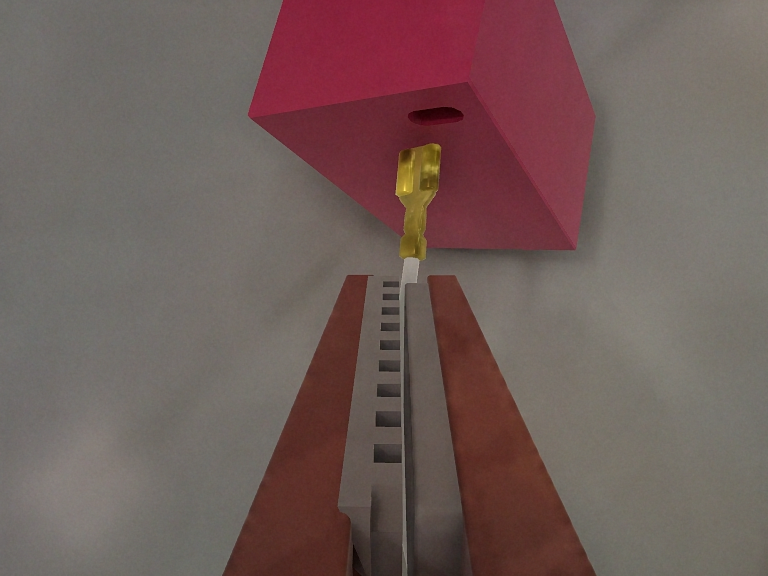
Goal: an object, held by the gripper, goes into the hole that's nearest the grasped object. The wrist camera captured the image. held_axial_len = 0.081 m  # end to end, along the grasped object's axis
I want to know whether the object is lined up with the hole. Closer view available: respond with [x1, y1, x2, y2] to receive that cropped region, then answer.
[280, 90, 510, 320]
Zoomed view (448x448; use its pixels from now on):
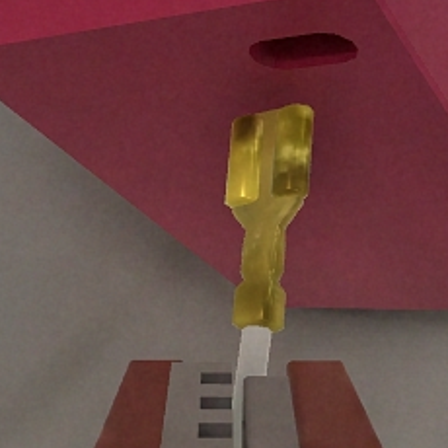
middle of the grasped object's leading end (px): (272, 109)
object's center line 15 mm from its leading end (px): (266, 286)
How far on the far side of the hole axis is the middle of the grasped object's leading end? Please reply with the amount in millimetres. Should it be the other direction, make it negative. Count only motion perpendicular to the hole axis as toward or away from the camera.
6.7
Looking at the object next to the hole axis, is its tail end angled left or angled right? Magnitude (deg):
9.9° right
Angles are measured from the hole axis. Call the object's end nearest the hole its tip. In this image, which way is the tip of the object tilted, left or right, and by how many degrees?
Left, 9.9 degrees
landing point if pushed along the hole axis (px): (276, 92)
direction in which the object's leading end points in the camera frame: [0.05, -0.97, 0.24]
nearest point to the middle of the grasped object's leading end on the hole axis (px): (298, 70)
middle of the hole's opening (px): (302, 51)
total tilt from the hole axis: 9.9°
